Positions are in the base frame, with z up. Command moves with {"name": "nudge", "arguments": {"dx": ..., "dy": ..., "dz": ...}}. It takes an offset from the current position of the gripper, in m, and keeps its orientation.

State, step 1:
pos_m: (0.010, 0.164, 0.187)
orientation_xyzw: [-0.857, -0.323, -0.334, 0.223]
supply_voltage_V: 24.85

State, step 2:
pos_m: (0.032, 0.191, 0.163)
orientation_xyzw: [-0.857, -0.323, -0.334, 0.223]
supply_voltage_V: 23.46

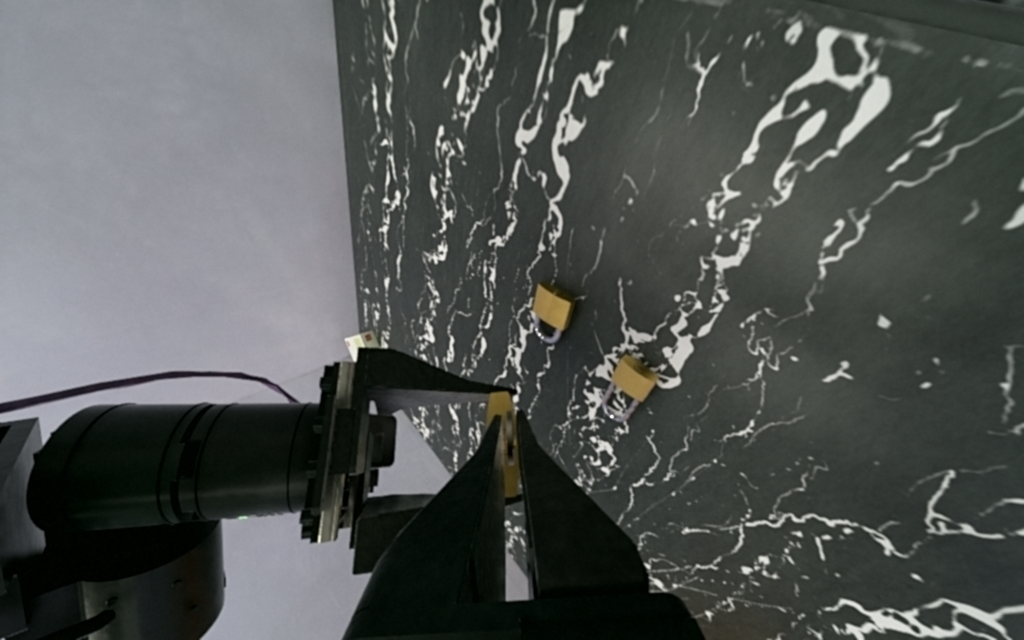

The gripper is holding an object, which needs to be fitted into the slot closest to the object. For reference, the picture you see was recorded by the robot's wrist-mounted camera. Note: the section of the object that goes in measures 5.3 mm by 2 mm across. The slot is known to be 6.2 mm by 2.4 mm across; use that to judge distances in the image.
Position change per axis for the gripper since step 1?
(0.022, 0.027, -0.024)
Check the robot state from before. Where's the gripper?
(0.032, 0.191, 0.163)
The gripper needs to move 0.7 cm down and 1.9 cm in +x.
{"name": "nudge", "arguments": {"dx": 0.019, "dy": 0.000, "dz": -0.007}}
